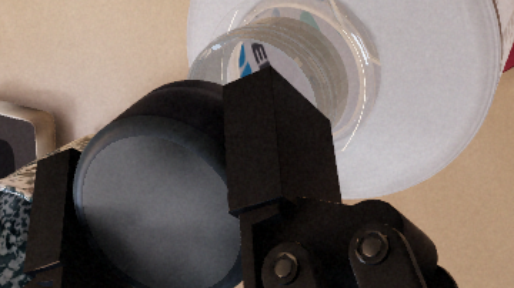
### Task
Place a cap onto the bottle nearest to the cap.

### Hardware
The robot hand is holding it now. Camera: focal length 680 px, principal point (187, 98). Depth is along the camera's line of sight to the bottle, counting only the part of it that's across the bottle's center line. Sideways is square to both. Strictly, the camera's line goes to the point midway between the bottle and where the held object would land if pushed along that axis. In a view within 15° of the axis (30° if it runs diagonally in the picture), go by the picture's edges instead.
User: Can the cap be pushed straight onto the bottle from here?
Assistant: No. Swing the cap's rear end 4.6 deg up in the image and 3.0 deg away from the camera, pivoting on its leading end. Move the cap 3.1 mm up in the image and 10.7 mm towards the camera. Then push it straight on.
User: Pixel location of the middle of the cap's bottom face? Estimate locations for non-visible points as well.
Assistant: (204, 166)
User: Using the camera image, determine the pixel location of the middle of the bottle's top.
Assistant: (248, 108)
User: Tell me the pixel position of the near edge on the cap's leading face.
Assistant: (269, 115)
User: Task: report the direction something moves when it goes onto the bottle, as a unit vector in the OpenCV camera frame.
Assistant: [0.48, -0.29, 0.83]
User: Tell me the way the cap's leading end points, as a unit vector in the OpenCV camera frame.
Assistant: [0.40, -0.33, 0.86]
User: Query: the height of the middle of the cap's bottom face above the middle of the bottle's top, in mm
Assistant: 5.1 mm
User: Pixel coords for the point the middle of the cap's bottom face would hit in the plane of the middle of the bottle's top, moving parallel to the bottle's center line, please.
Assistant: (217, 155)
